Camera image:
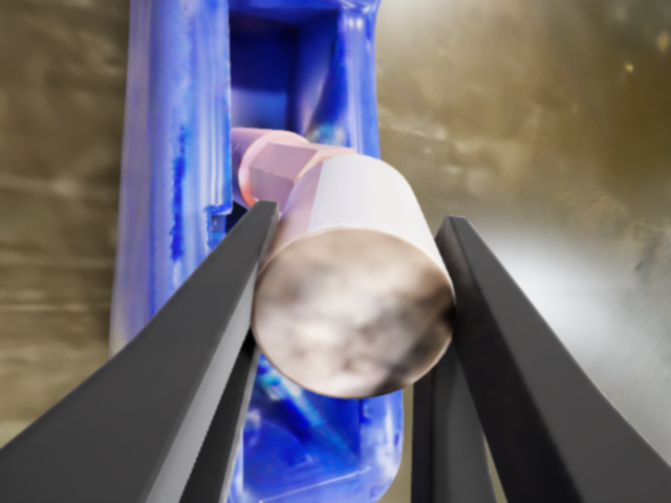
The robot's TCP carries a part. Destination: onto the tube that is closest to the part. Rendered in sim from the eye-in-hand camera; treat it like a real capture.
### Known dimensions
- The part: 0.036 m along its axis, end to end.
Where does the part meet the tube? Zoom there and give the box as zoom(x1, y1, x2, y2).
zoom(281, 40, 671, 430)
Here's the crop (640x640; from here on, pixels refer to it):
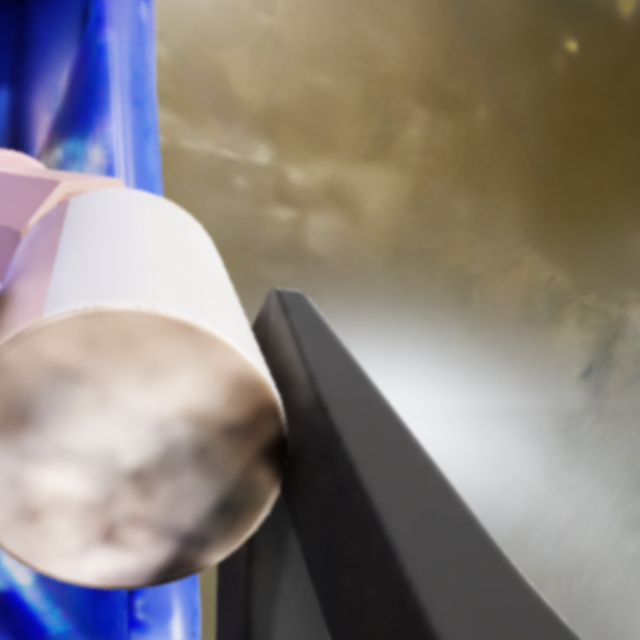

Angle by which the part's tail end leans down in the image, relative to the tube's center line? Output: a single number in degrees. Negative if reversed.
18

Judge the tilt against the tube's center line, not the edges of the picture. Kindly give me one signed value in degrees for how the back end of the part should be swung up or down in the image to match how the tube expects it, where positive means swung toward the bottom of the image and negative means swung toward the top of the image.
-18°

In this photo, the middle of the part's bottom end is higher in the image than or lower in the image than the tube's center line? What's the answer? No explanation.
lower

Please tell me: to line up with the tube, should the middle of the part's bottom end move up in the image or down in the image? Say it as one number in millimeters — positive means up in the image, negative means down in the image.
3.4

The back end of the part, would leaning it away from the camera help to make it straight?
Yes

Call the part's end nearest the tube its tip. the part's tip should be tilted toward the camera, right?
yes

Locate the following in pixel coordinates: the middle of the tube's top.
[91, 256]

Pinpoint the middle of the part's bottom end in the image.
[115, 294]

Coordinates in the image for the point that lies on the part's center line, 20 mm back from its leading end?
[116, 369]

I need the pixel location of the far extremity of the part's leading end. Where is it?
[207, 342]

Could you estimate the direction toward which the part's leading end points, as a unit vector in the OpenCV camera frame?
[0.03, -0.42, 0.90]

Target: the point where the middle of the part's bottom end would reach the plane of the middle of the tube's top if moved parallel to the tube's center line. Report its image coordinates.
[85, 281]
